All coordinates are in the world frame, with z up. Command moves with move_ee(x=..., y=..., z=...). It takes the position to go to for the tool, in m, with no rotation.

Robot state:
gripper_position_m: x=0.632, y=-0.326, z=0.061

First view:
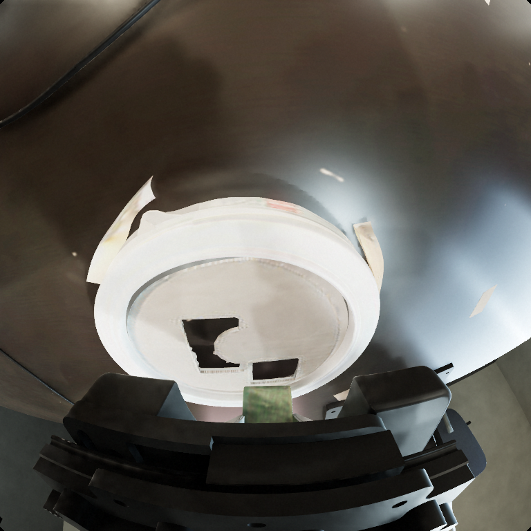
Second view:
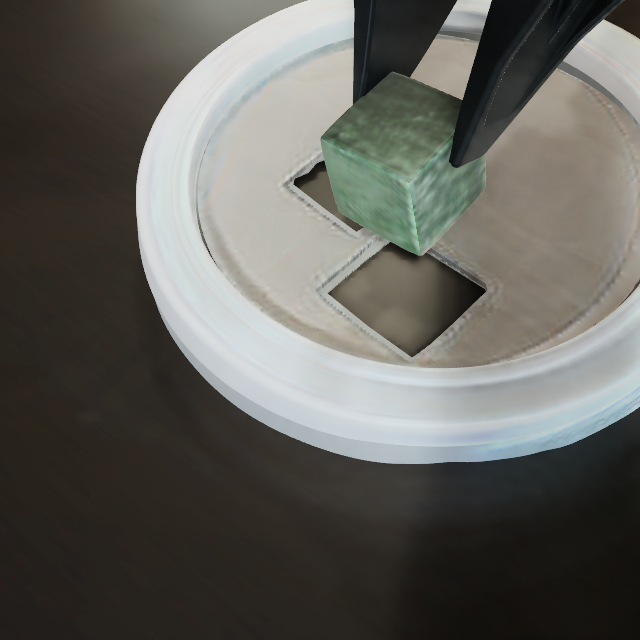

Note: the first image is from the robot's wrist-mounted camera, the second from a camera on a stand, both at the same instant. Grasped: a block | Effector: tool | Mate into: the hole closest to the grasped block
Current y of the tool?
-0.326 m
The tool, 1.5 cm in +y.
move_ee(x=0.632, y=-0.311, z=0.061)
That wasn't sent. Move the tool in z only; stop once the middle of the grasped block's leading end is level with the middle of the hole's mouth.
move_ee(x=0.632, y=-0.326, z=0.039)
